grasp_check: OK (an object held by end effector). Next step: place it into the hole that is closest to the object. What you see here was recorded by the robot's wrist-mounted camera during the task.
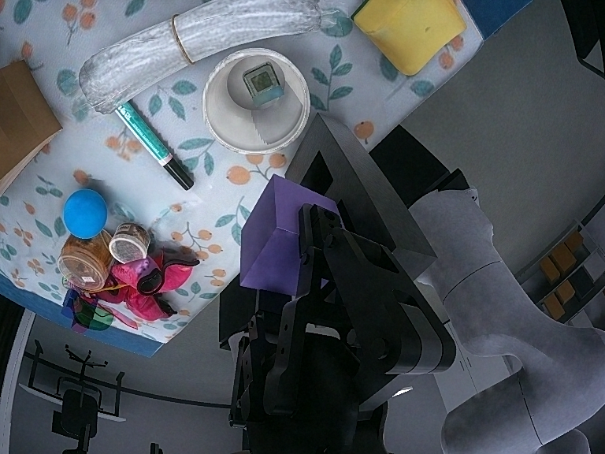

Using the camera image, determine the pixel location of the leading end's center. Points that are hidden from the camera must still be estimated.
[324, 249]
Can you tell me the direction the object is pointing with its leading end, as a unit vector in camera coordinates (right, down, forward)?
[0.86, 0.28, 0.41]
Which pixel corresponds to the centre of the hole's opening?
[331, 251]
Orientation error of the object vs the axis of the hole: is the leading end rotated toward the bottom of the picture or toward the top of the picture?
down
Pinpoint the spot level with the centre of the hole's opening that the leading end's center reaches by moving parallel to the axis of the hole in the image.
[330, 251]
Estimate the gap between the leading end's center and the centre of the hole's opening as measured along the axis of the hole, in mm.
5.1
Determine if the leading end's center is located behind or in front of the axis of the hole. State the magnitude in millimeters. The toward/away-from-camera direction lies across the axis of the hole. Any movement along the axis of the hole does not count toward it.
0.3 mm behind
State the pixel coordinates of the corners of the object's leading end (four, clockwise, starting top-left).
[337, 200], [355, 254], [311, 299], [302, 246]
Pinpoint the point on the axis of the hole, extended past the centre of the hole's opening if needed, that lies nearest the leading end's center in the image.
[324, 250]
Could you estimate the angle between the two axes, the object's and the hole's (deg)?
4
